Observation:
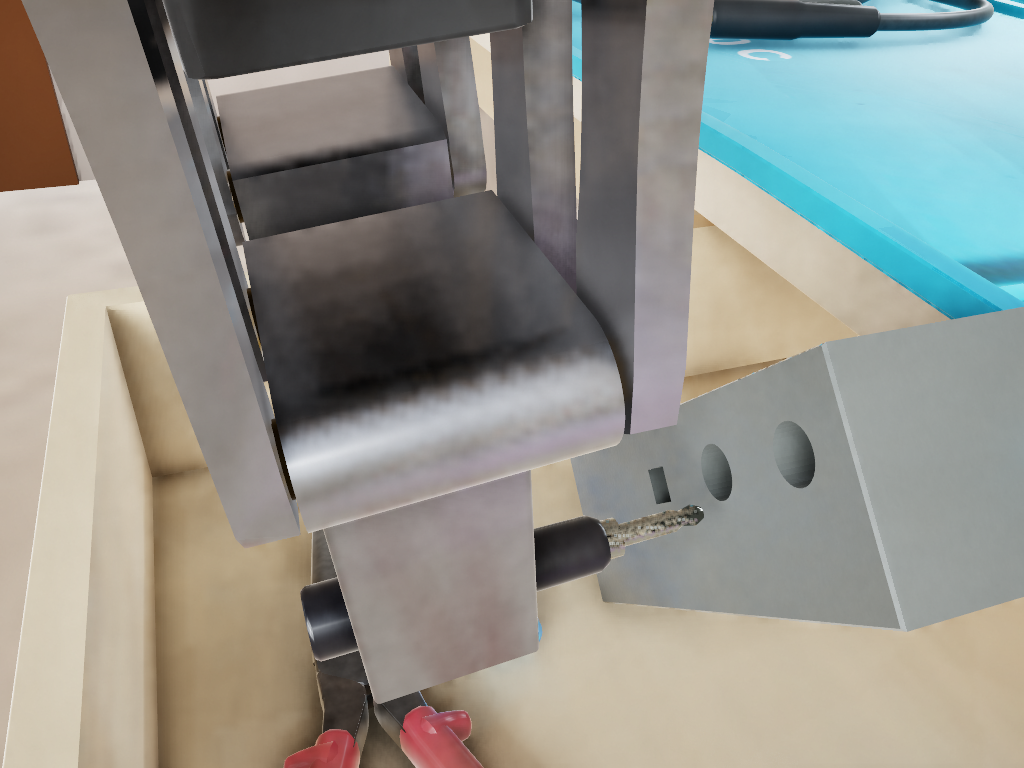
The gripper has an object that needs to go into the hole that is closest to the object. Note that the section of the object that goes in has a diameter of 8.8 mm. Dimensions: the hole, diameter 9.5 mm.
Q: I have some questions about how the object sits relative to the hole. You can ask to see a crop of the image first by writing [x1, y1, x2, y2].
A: [530, 290, 850, 610]
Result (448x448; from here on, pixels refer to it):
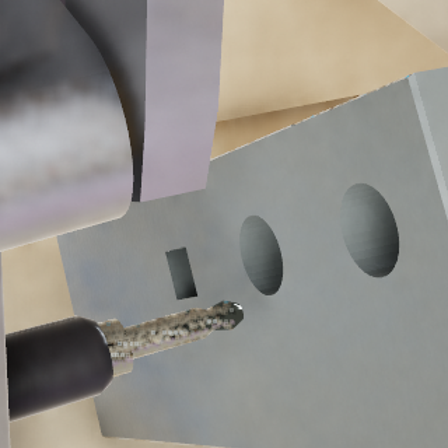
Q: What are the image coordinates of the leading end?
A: (240, 311)
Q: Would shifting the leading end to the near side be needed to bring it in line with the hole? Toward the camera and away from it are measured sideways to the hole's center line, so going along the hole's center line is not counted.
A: No
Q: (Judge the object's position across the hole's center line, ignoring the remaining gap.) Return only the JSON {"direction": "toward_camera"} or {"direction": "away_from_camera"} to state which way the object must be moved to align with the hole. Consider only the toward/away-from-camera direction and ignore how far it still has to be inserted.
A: {"direction": "away_from_camera"}
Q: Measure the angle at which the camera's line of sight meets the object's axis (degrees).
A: 66.7°
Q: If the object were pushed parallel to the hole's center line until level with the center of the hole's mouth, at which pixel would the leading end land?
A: (285, 300)
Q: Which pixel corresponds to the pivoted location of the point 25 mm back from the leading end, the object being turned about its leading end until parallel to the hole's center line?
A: (32, 359)
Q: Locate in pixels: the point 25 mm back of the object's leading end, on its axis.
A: (31, 370)
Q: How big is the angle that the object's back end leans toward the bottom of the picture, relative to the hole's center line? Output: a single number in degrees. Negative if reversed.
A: 2.6
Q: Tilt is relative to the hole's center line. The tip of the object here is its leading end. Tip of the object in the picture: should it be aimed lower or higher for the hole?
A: lower
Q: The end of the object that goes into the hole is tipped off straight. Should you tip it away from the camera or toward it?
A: away
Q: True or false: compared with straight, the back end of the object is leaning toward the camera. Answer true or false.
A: false
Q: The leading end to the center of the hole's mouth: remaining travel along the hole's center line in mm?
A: 5.8 mm
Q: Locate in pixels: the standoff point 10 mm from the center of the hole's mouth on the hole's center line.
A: (183, 272)
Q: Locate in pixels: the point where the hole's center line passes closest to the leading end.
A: (216, 264)
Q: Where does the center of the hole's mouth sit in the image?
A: (260, 255)
